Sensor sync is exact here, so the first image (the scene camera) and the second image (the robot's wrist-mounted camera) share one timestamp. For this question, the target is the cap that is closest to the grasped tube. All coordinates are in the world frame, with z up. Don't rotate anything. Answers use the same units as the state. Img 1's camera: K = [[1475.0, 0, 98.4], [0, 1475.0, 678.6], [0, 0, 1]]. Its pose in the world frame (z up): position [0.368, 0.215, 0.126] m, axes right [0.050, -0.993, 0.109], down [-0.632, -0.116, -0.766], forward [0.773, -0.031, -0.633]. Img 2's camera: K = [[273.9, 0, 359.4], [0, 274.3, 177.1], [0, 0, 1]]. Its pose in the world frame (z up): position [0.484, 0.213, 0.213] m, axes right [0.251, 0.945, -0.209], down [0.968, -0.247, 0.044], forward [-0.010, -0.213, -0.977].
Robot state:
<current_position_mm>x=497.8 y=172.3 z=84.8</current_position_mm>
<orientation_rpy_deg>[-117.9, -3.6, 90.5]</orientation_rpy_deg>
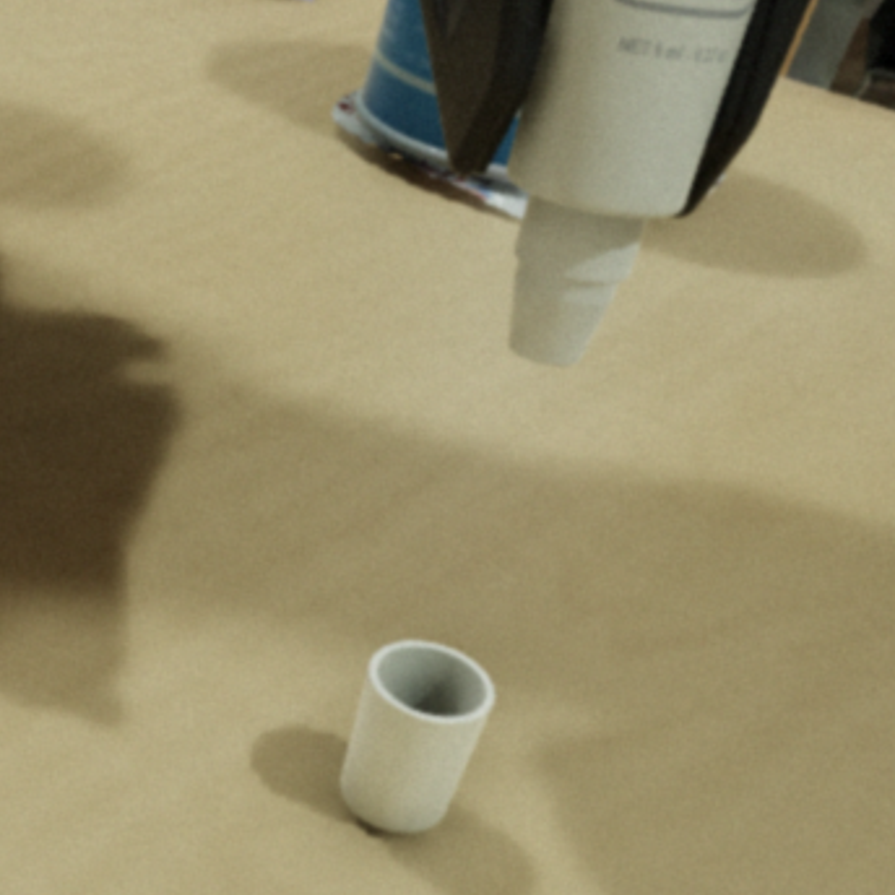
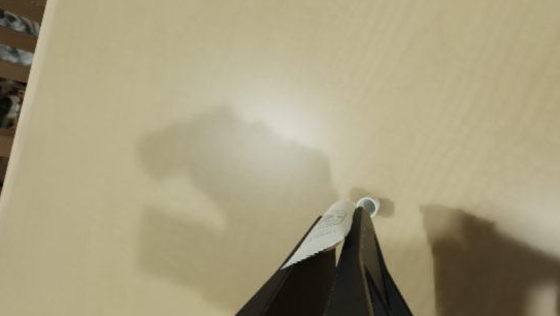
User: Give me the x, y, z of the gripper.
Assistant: x=497.8 y=172.3 z=84.8
